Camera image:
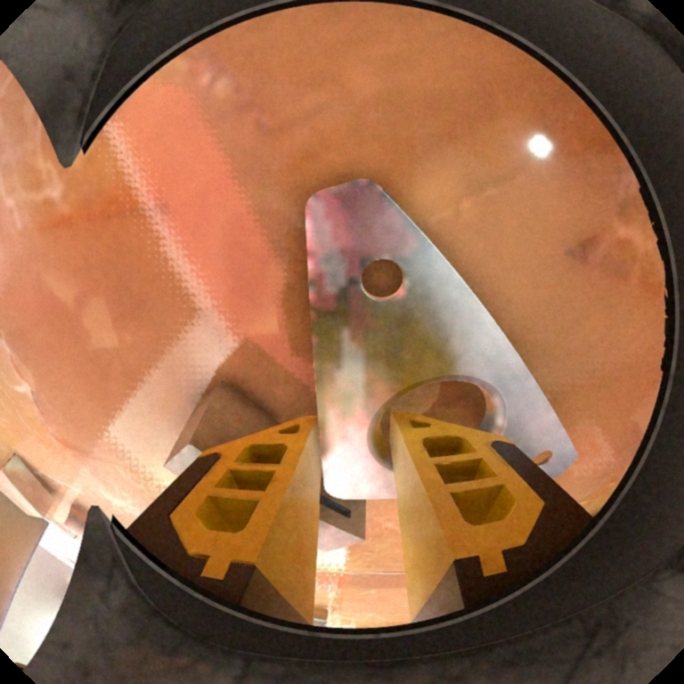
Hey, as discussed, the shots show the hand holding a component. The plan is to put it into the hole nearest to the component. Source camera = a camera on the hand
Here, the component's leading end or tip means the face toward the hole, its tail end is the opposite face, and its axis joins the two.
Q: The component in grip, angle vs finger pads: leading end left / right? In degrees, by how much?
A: left, 48 degrees

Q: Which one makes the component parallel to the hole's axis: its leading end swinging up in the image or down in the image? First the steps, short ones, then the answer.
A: Leading end at (331, 494)
50 mm back along its center line: (445, 427)
If it were straight, that would be at (449, 436)
The difference has a component of 10.2 px up in the image
At about 3.23 px/mm, that's 10.2 / 3.23 = 3.2 mm
Its tail end leans asin(3.2 / 50) = 4° that way, so its leading end points down in the image
Answer: up

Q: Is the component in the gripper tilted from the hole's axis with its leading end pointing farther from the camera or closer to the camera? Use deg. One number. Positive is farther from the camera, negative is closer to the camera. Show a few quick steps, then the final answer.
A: If it were straight, the component would be seen about 50° from end-on
It's seen about 51° from end-on
Its tail end leans 51 - 50 = 1° farther from the camera, so its leading end points closer to the camera
Answer: -1

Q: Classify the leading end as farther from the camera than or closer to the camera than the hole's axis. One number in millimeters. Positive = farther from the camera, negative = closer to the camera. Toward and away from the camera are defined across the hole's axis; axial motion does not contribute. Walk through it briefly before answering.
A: Leading end at (331, 494), hole at (320, 499)
Gap along the axis ≈ 11.1 mm
Pushed straight in, it lands at (312, 502)
Its miss has a component of 9.4 px closer to the camera
Scale that way ≈ 1.68 px/mm
Offset = 9.4 / 1.68 = 5.6 mm
Answer: -5.6
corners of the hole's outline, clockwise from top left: (288, 475), (350, 510), (350, 519), (286, 484)
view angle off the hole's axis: 48 degrees
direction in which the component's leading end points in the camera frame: [-0.70, 0.61, 0.37]
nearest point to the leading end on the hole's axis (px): (340, 491)
